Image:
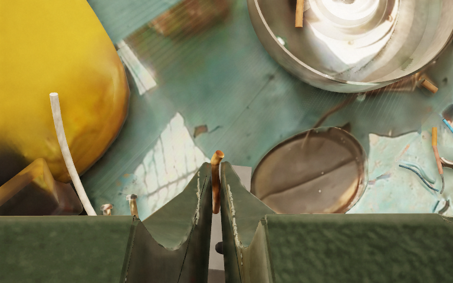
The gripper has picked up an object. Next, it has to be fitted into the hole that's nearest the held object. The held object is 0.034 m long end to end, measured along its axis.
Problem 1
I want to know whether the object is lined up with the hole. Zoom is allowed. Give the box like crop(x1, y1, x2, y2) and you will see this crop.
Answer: crop(160, 150, 280, 270)
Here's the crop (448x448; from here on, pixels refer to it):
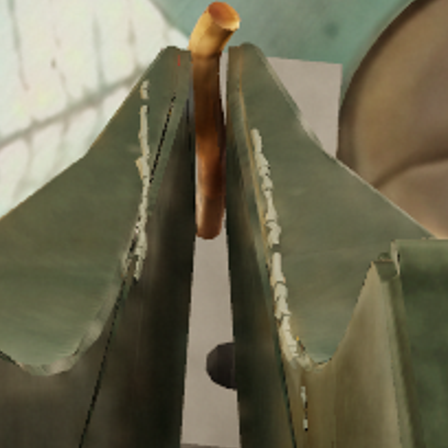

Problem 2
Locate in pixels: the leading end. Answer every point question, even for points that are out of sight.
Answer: (207, 228)

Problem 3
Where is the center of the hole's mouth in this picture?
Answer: (236, 365)

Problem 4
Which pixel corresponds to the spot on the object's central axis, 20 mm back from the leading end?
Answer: (207, 106)

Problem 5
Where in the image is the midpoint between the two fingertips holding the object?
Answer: (206, 32)

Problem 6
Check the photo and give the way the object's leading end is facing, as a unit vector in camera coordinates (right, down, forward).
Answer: [-0.02, 0.76, 0.64]

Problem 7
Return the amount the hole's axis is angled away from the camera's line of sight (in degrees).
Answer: 34°

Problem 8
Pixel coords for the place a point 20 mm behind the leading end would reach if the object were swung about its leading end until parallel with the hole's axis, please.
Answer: (211, 108)

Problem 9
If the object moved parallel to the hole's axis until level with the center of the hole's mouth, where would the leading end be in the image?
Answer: (203, 346)

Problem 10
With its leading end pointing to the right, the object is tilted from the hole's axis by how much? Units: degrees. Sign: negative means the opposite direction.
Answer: 1

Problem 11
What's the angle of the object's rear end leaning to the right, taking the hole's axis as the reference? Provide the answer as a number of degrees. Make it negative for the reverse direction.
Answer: -1

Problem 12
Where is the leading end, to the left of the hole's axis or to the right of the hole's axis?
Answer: left

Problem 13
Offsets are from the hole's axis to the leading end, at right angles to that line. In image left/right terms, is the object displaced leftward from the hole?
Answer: Yes

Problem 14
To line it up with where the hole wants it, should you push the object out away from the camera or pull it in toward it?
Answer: Pull in

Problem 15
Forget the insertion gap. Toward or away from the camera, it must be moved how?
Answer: Toward the camera

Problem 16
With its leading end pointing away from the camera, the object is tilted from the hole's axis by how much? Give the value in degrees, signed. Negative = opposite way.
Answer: -1

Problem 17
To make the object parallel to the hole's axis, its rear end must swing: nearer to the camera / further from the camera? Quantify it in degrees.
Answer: nearer, 1°
